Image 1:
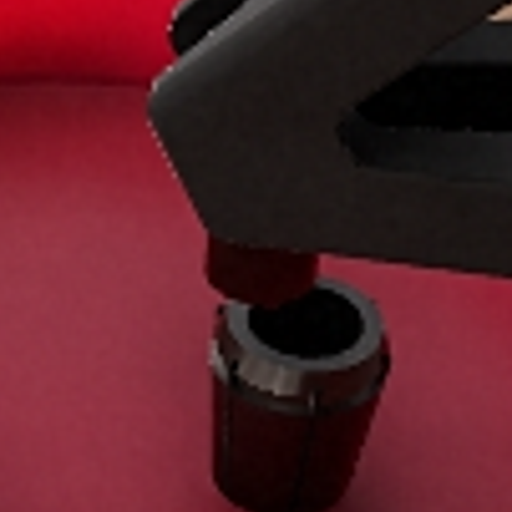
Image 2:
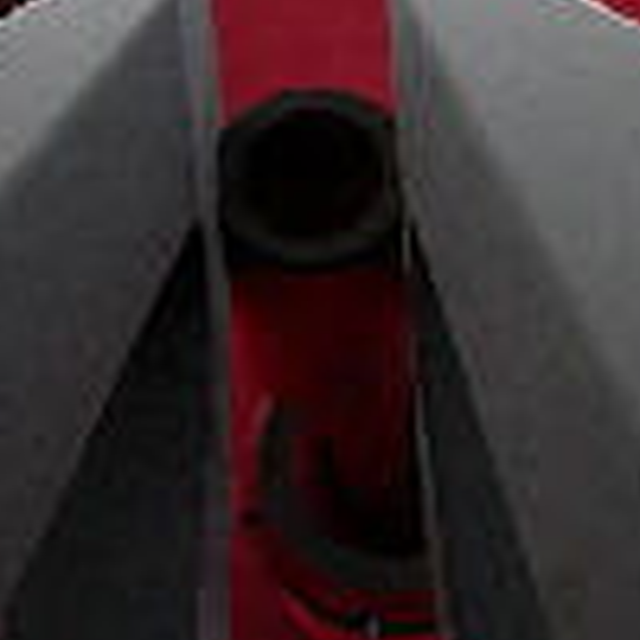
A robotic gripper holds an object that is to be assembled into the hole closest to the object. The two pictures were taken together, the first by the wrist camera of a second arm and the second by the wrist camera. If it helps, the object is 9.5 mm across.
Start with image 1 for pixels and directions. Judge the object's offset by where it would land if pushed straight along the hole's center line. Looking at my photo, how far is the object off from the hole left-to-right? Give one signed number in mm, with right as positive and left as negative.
-4.4 mm

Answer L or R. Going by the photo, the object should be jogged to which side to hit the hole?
R

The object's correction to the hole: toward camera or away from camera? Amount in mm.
Away from camera, 2.5 mm.

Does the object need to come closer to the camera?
No.

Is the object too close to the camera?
Yes.
